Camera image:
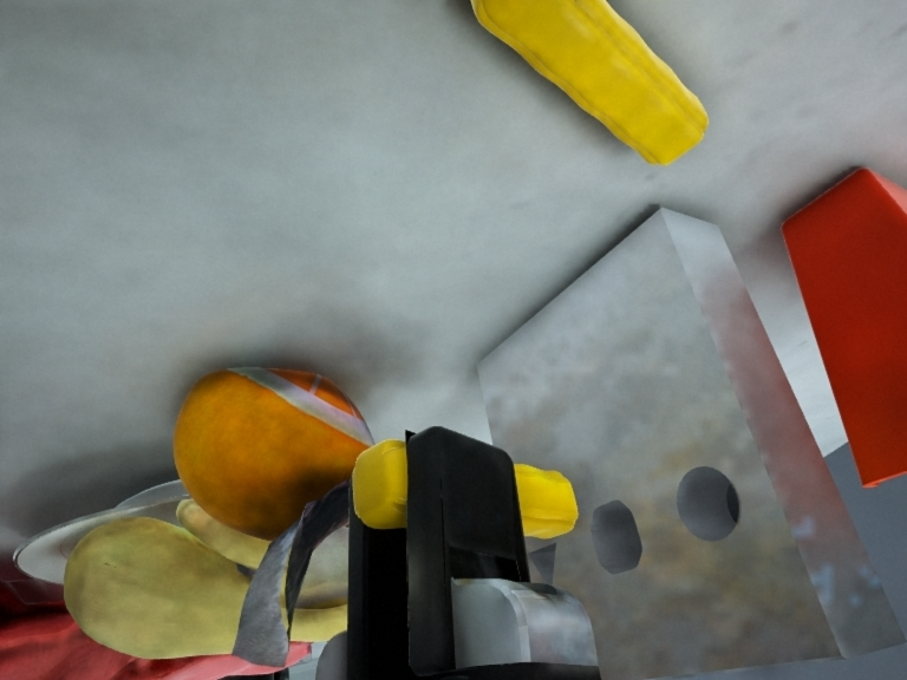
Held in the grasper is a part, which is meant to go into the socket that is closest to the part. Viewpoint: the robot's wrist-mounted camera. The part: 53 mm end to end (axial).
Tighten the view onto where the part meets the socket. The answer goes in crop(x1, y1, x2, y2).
crop(460, 360, 690, 590)
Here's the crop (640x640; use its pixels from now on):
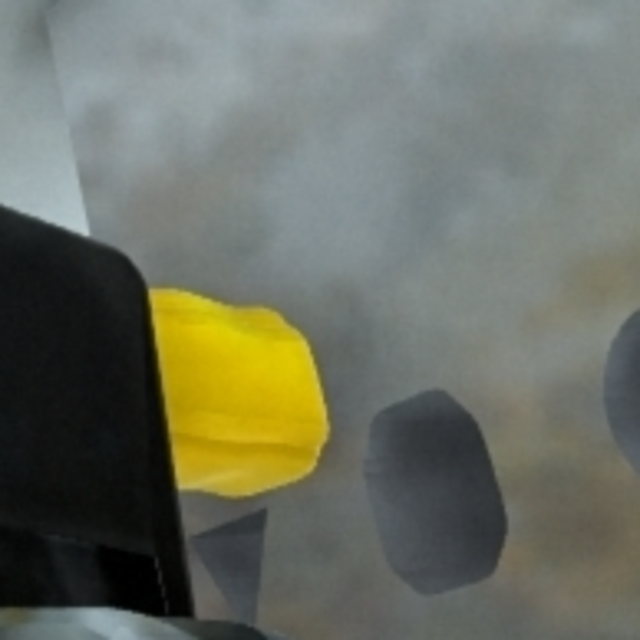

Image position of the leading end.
[267, 404]

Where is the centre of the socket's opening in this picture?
[430, 491]

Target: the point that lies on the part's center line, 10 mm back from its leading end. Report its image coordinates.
[191, 394]

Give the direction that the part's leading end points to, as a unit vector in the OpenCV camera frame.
[0.69, 0.26, 0.68]

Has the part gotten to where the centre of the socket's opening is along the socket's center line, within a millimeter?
No

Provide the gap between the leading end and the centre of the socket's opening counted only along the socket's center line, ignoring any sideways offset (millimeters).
17.5

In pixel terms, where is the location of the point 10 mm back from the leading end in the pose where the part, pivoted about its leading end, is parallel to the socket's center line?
[167, 407]

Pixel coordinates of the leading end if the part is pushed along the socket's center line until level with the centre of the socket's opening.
[426, 400]

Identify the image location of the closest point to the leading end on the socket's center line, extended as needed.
[270, 501]

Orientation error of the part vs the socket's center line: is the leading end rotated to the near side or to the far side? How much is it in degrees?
15° to the far side

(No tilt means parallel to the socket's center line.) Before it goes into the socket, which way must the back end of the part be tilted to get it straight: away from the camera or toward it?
The back end must be tilted 15° away from the camera.

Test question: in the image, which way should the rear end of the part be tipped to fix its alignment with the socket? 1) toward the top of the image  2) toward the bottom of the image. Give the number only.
2

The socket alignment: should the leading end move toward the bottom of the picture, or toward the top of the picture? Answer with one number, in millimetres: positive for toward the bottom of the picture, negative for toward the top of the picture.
7.4

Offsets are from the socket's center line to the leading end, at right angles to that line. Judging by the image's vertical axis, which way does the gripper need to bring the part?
Down
